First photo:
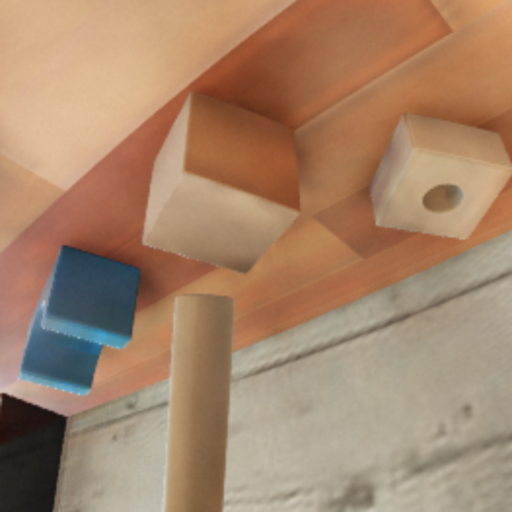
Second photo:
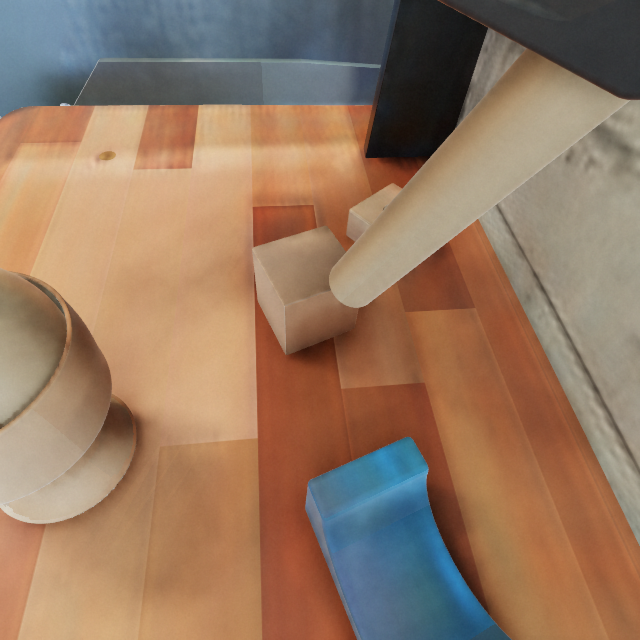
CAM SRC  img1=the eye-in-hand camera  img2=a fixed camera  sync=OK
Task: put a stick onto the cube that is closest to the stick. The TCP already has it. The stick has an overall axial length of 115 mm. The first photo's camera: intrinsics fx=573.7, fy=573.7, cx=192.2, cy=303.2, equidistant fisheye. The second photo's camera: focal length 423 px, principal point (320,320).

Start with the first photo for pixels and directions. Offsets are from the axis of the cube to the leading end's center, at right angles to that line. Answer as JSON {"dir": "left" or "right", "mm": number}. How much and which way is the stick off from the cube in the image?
{"dir": "left", "mm": 2.3}
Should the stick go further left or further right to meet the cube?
right
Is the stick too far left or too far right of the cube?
left
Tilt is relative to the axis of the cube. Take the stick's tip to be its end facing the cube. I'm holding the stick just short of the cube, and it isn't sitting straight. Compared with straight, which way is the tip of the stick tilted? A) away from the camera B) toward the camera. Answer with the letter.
B
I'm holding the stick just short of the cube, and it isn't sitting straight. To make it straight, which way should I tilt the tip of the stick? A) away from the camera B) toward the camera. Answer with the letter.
A
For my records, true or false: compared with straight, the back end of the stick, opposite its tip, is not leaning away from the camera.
False
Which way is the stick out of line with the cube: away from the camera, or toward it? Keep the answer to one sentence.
It is out of line away from the camera.
